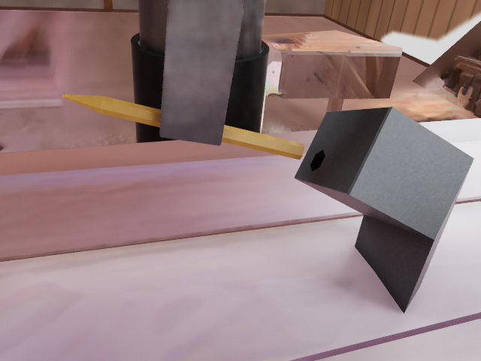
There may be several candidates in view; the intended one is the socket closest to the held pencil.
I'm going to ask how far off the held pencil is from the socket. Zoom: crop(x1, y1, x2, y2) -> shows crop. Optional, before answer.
crop(240, 80, 360, 200)
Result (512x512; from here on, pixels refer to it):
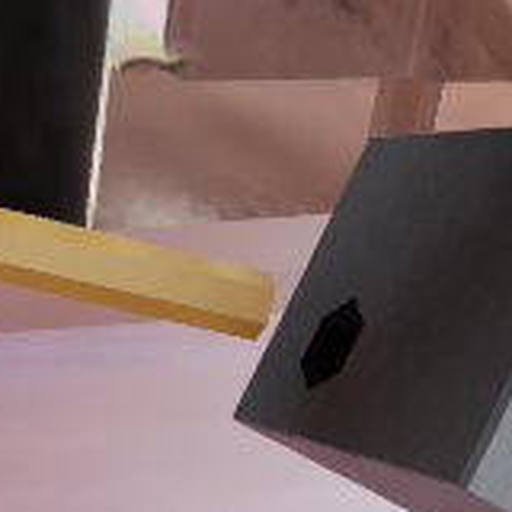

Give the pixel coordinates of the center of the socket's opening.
(331, 344)

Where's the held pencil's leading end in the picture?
(263, 306)

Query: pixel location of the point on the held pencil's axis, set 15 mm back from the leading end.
(105, 269)

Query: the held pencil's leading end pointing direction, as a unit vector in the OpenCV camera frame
[0.97, 0.21, 0.14]

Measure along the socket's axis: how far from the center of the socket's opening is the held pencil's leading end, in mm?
7 mm

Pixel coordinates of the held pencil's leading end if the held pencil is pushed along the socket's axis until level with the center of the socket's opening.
(329, 342)

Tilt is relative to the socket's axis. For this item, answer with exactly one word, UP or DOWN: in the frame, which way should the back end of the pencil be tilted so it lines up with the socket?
UP

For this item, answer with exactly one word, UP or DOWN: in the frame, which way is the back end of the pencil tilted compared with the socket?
DOWN

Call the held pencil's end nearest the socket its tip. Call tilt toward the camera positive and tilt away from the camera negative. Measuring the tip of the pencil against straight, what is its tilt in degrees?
+6°

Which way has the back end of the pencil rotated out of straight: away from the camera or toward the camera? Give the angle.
Away from the camera, 6°

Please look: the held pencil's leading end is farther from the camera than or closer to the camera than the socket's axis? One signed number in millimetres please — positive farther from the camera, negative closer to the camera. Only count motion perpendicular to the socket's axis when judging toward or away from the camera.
0

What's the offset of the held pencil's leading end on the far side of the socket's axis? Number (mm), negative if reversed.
0
